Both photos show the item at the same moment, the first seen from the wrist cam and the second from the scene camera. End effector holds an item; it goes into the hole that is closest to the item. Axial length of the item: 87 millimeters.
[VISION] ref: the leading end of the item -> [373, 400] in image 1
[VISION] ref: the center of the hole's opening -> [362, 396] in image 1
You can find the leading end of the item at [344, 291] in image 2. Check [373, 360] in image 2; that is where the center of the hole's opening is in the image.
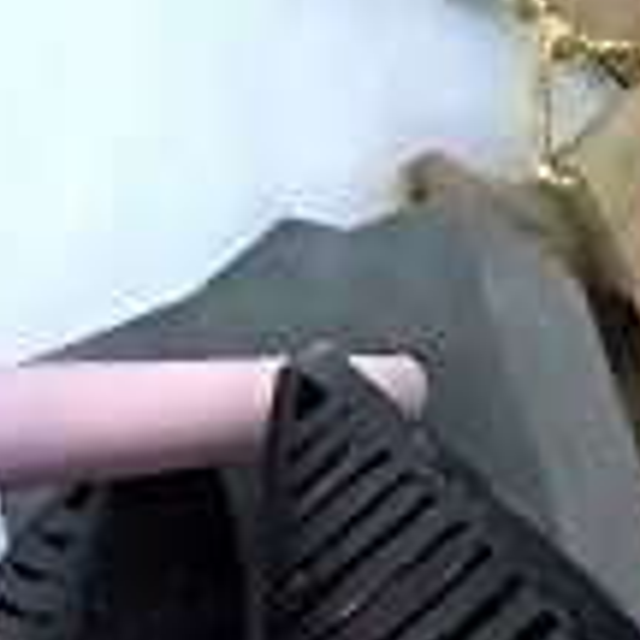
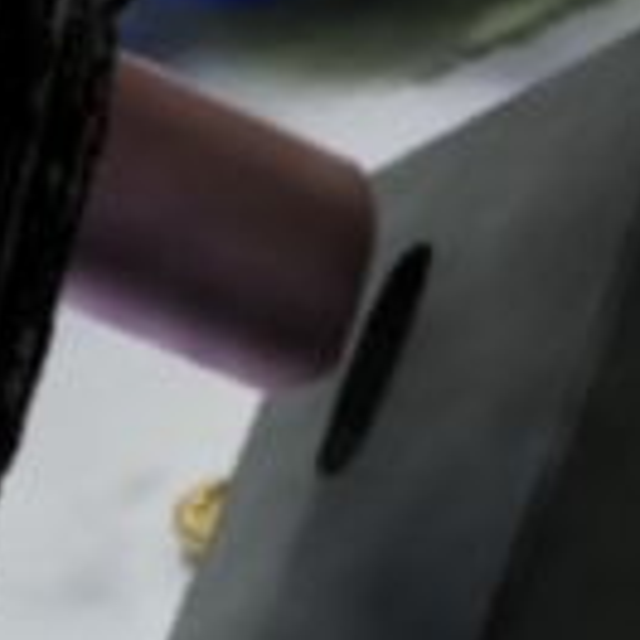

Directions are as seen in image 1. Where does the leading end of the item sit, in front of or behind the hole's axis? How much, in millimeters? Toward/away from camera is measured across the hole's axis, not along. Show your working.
Image 1: leading end at [373, 400], hole at [362, 396]
Image 2: leading end at [344, 291], hole at [373, 360]
Let g be the gap along the axis, d the offset away from image 1's camera, and s the offset downward in image 1
s ≈ 0.1 mm
In image 1 it looks -1.0 mm out along the axis: 0.39 g + 0.92 d = -1.0
In image 2 it looks 2.7 mm out along the axis: 0.95 g + 0.08 d - 0.29 s = 2.7
Solving: g = 3.1 mm, d = -2.4 mm
So: in front, 2.4 mm
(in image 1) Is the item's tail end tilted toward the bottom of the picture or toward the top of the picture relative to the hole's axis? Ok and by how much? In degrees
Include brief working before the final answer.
Leading end at [373, 400]
50 mm back along its center line: [7, 432]
If it were straight, that would be at [45, 296]
The difference has a component of 142.0 px toward the bottom of the picture
At about 17.57 px/mm, that's 142.0 / 17.57 = 8.1 mm
Its tail end leans asin(8.1 / 50) = 9° that way, so its leading end points toward the top of the picture
So: down, 9°
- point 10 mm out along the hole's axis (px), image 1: [316, 382]
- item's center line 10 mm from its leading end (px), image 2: [166, 211]
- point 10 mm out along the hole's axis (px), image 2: [192, 268]
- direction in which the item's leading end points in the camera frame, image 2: [0.86, 0.37, 0.35]
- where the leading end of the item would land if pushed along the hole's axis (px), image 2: [399, 319]
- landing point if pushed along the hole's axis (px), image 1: [386, 404]
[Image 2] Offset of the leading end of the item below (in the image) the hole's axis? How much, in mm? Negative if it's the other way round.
-2.3
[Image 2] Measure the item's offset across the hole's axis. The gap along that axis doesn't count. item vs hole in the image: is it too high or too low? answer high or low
high
